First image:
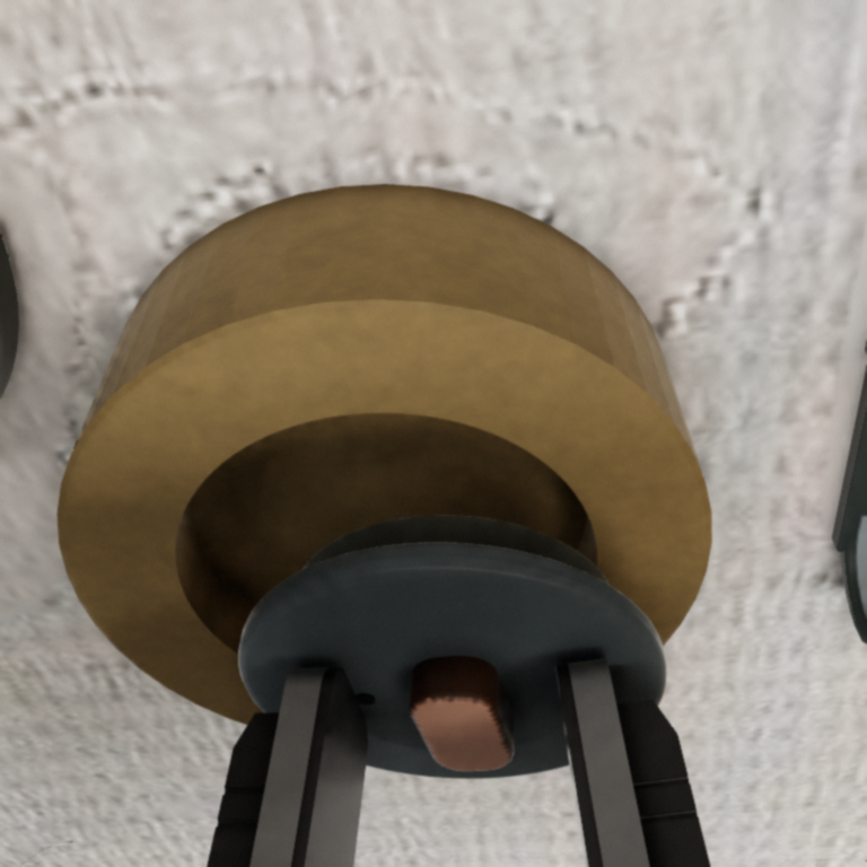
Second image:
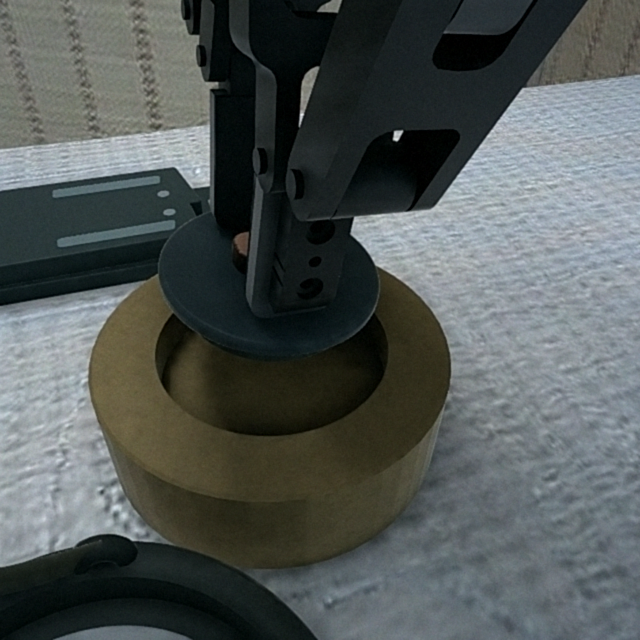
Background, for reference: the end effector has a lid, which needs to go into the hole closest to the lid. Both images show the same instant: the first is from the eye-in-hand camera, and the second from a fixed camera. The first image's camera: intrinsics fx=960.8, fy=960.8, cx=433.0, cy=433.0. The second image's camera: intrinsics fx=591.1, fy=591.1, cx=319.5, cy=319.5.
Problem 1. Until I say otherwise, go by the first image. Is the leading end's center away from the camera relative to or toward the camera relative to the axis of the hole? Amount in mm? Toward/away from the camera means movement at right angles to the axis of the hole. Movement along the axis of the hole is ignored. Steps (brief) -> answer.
The first image: leading end at (453, 614), hole at (387, 575)
The second image: leading end at (268, 299), hole at (273, 342)
Let g be the gap along the axis, d the offset away from the first image's camera, and s the offset to the right in the first image
s ≈ 10.2 mm
In the first image it looks 5.6 mm out along the axis: 0.75 g + 0.66 d - 0.03 s = 5.6
In the second image it looks -1.0 mm across the axis (right is positive): 0.99 d - 0.12 s = -1.0
Solving: g = 7.7 mm, d = 0.2 mm
Final answer: Away, 0.2 mm
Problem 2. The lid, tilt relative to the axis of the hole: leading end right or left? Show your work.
Leading end at (453, 614)
10 mm back along its center line: (450, 673)
If it were straight, that would be at (455, 669)
The difference has a component of 4.2 px left
At about 6.92 px/mm, that's 4.2 / 6.92 = 0.6 mm
Its tail end leans asin(0.6 / 10) = 3° that way, so its leading end points right
Final answer: Right
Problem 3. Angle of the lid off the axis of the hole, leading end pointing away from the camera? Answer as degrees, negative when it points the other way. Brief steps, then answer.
Leading end at (453, 614)
10 mm back along its center line: (450, 673)
If it were straight, that would be at (455, 669)
The difference has a component of 4.7 px away from the camera
At about 4.17 px/mm, that's 4.7 / 4.17 = 1.1 mm
Its tail end leans asin(1.1 / 10) = 6° that way, so its leading end points toward the camera
Final answer: -6
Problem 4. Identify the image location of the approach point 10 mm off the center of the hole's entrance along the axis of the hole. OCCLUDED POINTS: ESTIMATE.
(385, 625)
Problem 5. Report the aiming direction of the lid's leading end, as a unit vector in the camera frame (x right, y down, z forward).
[0.05, -0.73, 0.68]
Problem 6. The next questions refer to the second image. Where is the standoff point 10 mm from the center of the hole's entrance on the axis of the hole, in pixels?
(272, 316)
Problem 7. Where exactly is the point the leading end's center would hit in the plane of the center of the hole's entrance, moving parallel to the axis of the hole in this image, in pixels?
(268, 319)
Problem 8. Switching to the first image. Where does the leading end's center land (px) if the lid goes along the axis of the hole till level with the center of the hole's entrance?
(452, 575)
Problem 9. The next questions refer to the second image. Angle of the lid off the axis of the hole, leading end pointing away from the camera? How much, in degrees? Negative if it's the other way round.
3
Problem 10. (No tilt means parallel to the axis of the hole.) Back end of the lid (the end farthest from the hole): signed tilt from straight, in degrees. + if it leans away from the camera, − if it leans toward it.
-3°
